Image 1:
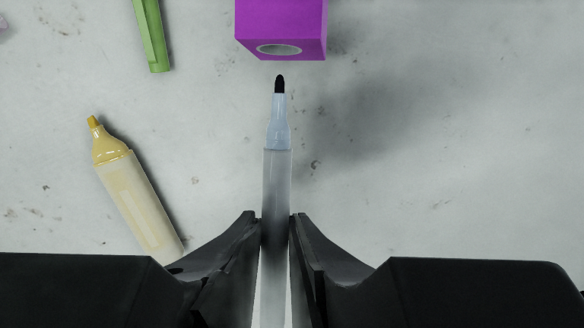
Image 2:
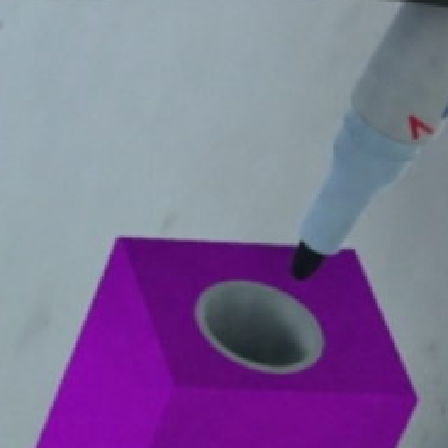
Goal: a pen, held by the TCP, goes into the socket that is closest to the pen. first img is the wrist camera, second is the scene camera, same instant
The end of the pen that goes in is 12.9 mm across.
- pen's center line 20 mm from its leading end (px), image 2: (358, 173)
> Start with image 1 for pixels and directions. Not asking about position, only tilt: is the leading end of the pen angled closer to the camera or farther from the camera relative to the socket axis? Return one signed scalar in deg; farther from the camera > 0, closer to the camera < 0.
-7
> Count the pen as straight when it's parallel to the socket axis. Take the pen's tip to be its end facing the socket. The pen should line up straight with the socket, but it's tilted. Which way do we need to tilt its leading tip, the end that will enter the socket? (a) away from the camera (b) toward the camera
a
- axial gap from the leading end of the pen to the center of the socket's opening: 9.2 mm
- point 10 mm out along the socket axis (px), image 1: (278, 75)
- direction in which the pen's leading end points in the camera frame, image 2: [-0.42, 0.72, 0.55]
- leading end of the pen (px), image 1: (280, 74)
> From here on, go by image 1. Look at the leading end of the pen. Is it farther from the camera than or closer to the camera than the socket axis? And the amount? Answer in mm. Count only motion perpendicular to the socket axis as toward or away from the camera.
2.3 mm farther
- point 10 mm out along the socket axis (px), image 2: (282, 273)
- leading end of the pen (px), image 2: (296, 277)
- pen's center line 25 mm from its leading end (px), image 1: (278, 134)
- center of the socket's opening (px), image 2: (259, 326)
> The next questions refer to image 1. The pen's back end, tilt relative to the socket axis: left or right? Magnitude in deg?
0 degrees
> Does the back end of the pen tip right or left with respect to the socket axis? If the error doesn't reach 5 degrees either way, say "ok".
ok
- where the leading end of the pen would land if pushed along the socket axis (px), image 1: (280, 51)
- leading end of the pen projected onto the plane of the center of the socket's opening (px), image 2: (275, 326)
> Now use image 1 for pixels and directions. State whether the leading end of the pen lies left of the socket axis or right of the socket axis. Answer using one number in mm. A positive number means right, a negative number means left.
0.6
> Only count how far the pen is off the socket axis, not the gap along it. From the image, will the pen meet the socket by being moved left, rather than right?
Yes
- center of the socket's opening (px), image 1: (279, 50)
